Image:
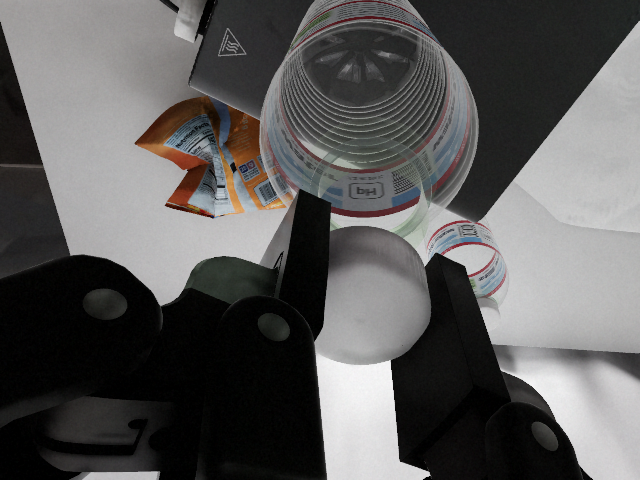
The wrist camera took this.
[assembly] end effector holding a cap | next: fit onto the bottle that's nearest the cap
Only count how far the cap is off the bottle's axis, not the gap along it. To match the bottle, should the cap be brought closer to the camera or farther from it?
Closer
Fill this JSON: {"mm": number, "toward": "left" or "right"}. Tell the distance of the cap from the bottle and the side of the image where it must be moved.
{"mm": 2.8, "toward": "right"}
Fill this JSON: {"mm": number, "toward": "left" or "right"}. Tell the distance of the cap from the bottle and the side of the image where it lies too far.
{"mm": 2.8, "toward": "left"}
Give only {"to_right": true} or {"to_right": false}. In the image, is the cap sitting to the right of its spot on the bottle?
{"to_right": false}
